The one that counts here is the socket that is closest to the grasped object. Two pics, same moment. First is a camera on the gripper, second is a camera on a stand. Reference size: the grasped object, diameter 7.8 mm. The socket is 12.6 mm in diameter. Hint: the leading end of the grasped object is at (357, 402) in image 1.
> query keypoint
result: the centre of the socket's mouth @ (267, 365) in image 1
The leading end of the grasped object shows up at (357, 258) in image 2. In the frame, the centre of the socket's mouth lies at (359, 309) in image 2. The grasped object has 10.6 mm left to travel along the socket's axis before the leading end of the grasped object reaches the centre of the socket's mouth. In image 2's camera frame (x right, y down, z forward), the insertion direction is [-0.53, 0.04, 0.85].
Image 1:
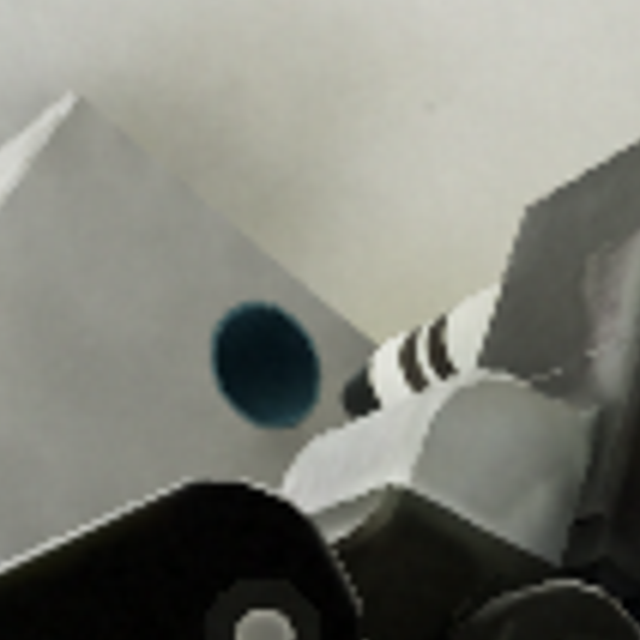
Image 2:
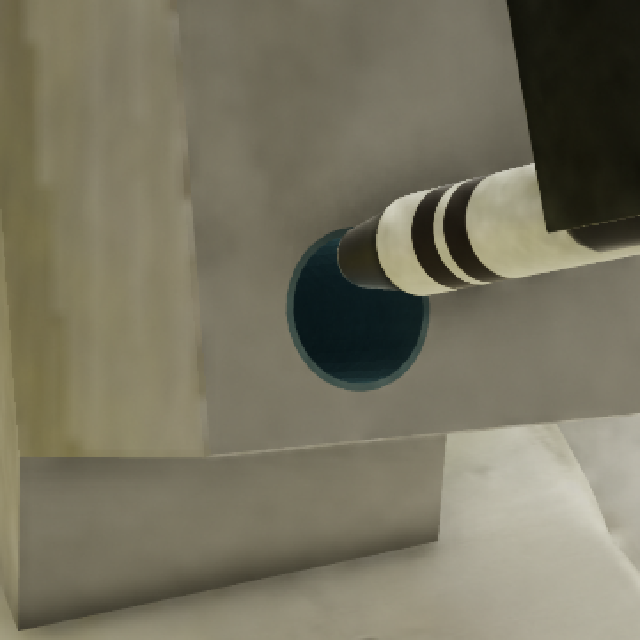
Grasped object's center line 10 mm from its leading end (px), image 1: (414, 375)
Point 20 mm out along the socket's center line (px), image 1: (387, 308)
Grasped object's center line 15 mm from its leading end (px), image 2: (466, 234)
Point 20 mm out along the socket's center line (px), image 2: (485, 297)
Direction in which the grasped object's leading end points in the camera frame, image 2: [-0.58, 0.10, 0.81]
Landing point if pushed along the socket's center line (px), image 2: (294, 266)
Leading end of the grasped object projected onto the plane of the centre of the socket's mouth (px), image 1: (294, 427)
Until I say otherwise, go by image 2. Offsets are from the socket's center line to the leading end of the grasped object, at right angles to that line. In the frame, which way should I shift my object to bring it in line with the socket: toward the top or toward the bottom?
bottom
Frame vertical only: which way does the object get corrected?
Toward the bottom
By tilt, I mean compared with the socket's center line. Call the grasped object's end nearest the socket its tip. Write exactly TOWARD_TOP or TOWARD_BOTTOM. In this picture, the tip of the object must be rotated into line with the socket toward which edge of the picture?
TOWARD_TOP
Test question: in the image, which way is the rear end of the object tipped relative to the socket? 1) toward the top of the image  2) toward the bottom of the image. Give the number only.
1
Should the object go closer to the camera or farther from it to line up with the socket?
Farther
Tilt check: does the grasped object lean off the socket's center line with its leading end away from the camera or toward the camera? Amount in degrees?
4 deg toward
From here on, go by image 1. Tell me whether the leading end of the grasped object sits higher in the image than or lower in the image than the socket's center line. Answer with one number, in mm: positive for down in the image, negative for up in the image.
7.0
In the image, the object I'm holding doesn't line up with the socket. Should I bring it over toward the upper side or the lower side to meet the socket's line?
upper
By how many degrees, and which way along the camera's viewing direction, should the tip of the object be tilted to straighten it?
5° toward the camera
